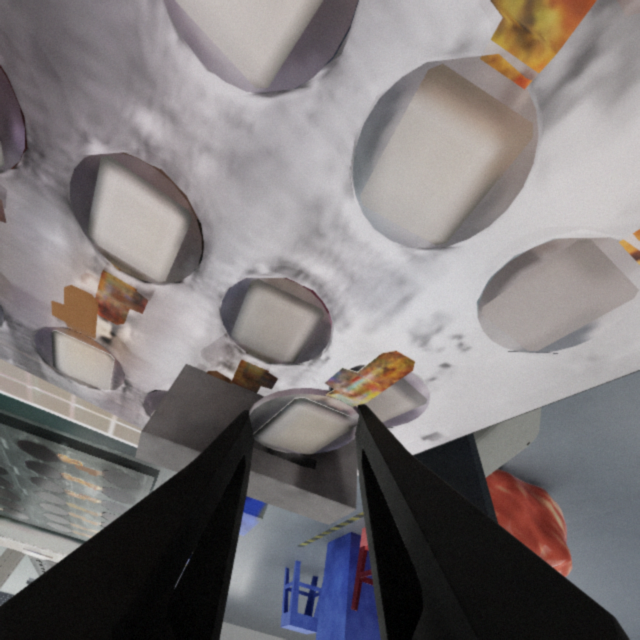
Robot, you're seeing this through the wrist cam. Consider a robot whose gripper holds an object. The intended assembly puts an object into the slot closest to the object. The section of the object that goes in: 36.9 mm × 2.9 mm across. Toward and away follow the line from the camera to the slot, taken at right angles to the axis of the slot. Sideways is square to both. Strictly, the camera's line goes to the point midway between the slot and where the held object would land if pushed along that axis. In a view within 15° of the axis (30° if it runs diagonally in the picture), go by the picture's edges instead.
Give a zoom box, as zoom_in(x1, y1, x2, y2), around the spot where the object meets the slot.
zoom_in(190, 280, 460, 550)
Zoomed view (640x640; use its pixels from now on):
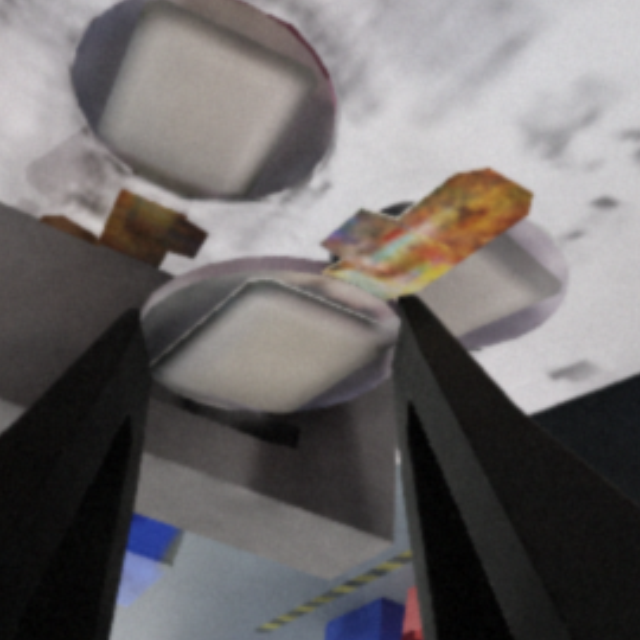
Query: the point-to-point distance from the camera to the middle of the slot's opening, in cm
13.5 cm
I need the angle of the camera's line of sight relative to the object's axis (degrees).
35.6°
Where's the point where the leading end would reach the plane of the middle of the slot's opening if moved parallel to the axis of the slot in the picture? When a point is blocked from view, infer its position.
(199, 402)
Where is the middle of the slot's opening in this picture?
(200, 402)
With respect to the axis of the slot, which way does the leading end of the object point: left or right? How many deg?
left, 6.6°
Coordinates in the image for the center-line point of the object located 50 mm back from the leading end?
(392, 255)
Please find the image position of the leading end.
(204, 397)
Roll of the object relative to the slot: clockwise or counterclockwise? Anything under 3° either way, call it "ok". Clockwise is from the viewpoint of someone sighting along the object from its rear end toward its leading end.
counterclockwise
